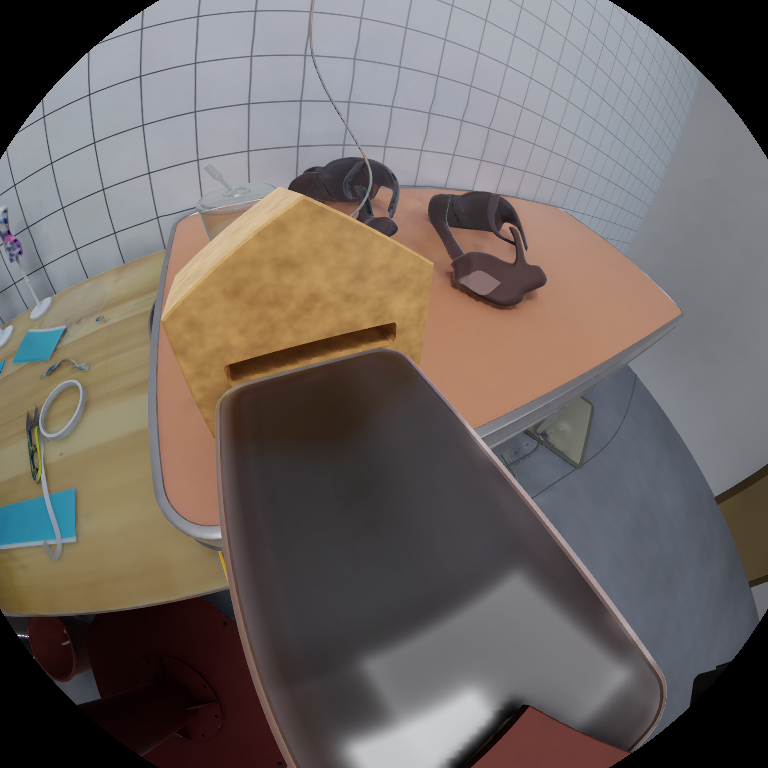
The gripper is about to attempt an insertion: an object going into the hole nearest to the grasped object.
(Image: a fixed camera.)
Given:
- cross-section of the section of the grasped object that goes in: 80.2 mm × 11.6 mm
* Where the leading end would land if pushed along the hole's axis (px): [304, 360]
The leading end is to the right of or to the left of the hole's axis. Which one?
Left
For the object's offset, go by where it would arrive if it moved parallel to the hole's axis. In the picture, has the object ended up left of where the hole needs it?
Yes
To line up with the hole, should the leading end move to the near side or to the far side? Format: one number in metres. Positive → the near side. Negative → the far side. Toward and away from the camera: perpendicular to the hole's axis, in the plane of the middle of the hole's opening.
0.001
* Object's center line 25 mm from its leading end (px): [325, 411]
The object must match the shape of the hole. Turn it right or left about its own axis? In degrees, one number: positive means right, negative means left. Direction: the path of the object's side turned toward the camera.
2
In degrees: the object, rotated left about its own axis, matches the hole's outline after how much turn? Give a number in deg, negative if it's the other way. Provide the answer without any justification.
-2
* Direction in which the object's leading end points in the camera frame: [-0.40, -0.57, 0.72]
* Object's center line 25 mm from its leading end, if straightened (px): [330, 414]
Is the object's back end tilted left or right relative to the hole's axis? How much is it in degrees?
Left, 3°
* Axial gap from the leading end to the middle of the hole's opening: 0.010 m
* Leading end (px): [310, 373]
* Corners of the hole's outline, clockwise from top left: [222, 366], [396, 321], [395, 343], [230, 388]
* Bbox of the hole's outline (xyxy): [222, 321, 396, 388]
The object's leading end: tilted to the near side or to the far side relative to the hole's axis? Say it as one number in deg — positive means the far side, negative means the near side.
5
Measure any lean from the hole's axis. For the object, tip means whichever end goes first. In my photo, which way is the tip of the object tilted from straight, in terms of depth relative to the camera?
Away from the camera
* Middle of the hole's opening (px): [315, 352]
